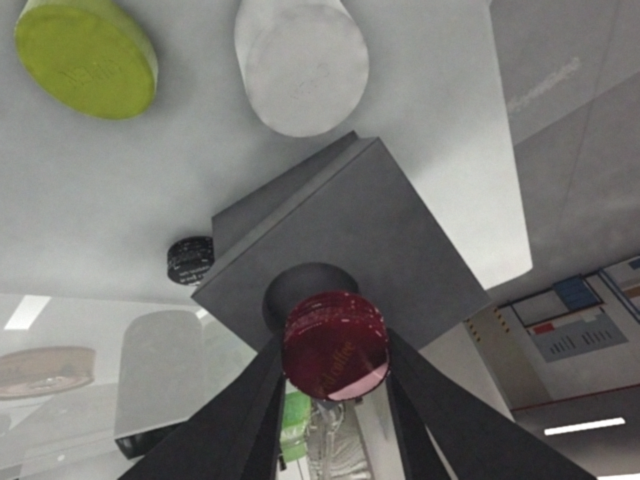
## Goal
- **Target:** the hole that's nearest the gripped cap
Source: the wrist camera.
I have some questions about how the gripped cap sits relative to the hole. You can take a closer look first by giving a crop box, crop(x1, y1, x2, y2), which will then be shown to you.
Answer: crop(270, 170, 480, 380)
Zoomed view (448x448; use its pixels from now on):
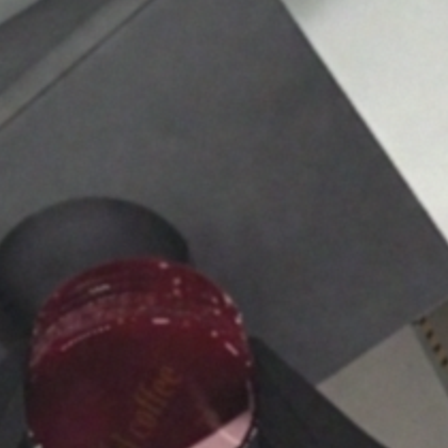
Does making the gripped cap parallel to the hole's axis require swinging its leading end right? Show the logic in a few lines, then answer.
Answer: Leading end at (137, 340)
10 mm back along its center line: (139, 381)
If it were straight, that would be at (144, 378)
The difference has a component of 5.2 px left
At about 5.97 px/mm, that's 5.2 / 5.97 = 0.9 mm
Its rear end leans asin(0.9 / 10) = 5° that way, so its leading end points right
Final answer: no
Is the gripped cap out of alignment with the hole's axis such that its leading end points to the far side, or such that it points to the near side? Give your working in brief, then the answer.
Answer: If it were straight, the gripped cap would be seen about 38° from end-on
It's seen about 41° from end-on
Its rear end leans 41 - 38 = 3° to the far side, so its leading end points to the near side
Final answer: near side
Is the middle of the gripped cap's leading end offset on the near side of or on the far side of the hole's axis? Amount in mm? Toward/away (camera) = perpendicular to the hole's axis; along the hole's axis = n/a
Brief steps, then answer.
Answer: Leading end at (137, 340), hole at (92, 295)
Gap along the axis ≈ 11.5 mm
Pushed straight in, it lands at (130, 303)
Its miss has a component of 13.6 px to the far side
Scale that way ≈ 4.23 px/mm
Offset = 13.6 / 4.23 = 3.2 mm
Final answer: far side, 3.2 mm
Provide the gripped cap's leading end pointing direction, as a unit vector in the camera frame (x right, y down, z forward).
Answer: [0.01, -0.39, 0.92]
